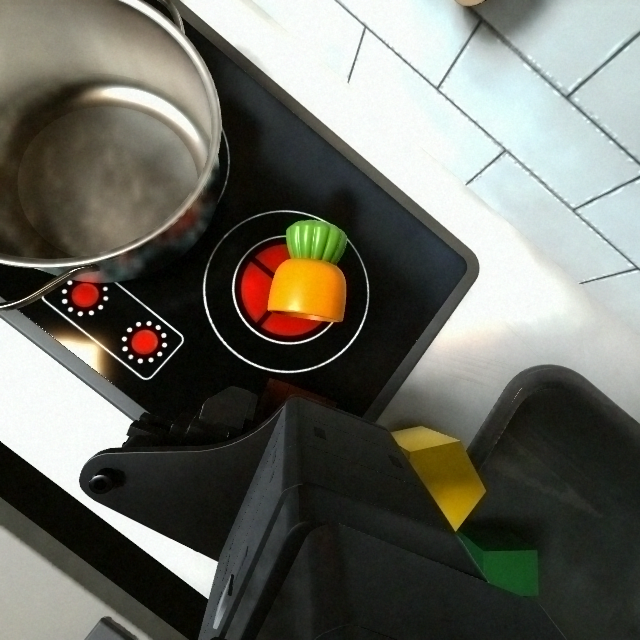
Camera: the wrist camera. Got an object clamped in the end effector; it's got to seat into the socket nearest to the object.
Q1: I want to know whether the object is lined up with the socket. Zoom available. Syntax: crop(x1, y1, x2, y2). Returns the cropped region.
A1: crop(280, 270, 430, 420)
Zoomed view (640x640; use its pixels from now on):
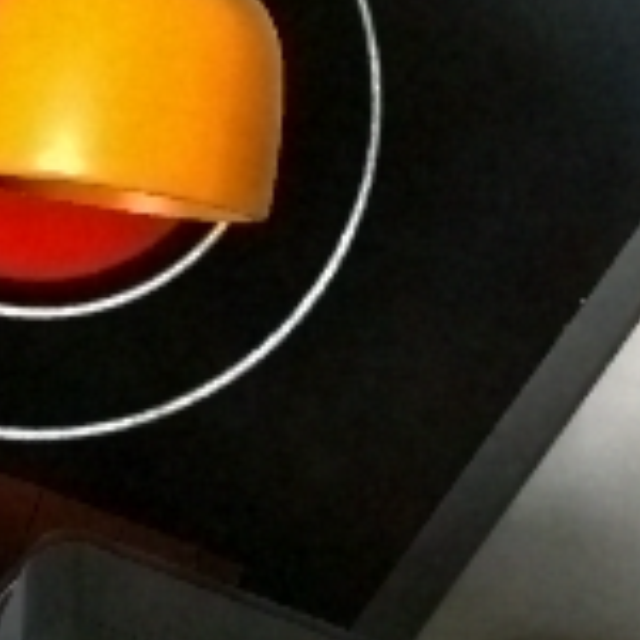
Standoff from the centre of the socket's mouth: 33.4 mm
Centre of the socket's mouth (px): (107, 197)
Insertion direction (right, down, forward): [0.14, -0.99, 0.06]
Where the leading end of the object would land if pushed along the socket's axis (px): (148, 194)
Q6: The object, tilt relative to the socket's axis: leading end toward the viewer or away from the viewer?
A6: Away
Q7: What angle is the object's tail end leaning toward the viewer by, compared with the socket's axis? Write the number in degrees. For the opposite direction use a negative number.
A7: 10
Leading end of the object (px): (101, 512)
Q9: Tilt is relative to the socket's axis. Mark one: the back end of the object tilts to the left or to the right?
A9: left
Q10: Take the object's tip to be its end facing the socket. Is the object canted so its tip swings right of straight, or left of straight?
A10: Right
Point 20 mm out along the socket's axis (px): (81, 370)
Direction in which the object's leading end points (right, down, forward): [0.35, -0.91, 0.24]
